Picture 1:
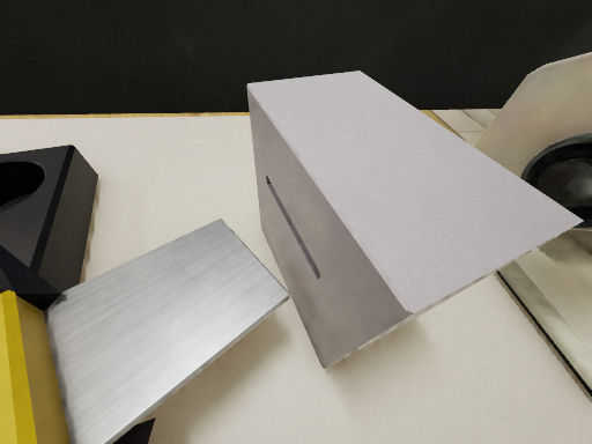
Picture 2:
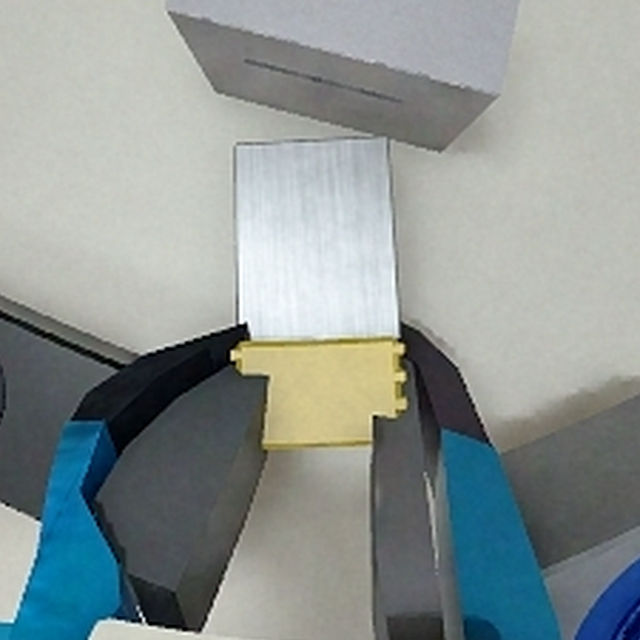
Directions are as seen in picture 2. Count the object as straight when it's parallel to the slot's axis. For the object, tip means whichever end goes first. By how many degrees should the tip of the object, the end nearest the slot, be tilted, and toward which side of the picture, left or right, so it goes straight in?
17° to the right

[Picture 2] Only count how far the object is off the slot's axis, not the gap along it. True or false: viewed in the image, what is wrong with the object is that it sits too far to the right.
True

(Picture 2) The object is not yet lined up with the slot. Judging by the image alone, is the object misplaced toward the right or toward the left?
Toward the right

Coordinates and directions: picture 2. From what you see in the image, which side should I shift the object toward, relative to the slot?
The left

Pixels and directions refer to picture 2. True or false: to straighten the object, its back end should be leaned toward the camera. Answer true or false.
false

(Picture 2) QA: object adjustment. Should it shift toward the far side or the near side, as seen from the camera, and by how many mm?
Near side, 12 mm
